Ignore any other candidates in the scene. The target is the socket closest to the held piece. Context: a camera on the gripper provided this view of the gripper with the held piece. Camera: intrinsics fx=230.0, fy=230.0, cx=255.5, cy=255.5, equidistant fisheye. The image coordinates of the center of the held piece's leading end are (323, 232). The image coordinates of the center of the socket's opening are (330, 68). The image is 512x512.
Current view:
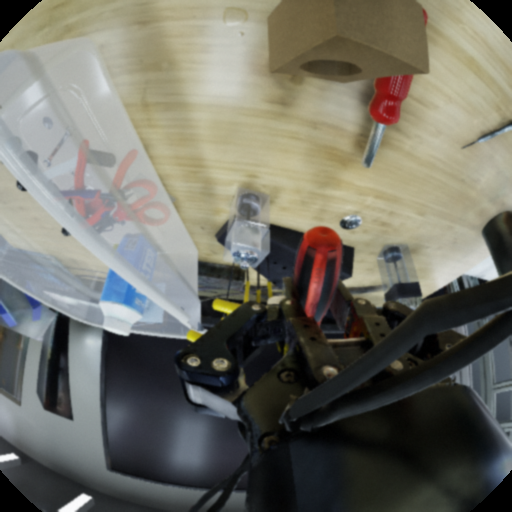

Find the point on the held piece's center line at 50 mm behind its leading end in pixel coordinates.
(312, 291)
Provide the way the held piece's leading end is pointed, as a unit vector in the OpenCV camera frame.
[-0.04, -0.77, -0.63]
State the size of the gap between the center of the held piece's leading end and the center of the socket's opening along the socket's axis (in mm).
90 mm
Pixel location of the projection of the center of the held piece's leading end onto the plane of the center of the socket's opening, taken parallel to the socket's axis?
(330, 66)
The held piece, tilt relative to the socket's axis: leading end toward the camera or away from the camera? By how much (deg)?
Toward, 8°
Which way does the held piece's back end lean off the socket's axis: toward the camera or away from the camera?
Away
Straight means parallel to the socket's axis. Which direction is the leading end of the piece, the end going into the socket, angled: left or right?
right
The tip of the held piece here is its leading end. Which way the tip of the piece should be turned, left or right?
It should be turned to the left.
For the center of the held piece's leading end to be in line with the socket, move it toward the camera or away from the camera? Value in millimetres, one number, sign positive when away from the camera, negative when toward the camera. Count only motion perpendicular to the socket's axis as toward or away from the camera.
+5
